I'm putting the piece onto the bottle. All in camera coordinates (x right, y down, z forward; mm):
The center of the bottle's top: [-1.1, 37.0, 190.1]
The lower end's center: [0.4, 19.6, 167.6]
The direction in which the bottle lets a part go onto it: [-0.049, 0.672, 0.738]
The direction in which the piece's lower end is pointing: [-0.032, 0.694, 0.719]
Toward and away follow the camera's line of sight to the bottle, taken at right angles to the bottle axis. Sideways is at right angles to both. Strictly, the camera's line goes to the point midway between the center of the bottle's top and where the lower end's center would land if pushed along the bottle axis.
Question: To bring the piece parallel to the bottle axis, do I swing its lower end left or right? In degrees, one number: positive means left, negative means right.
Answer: 1

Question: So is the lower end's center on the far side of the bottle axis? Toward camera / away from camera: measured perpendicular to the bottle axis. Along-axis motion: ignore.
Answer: no

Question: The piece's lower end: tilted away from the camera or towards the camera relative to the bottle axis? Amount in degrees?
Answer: 2° towards

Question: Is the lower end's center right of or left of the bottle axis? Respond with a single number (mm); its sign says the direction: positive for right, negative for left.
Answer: 0.3
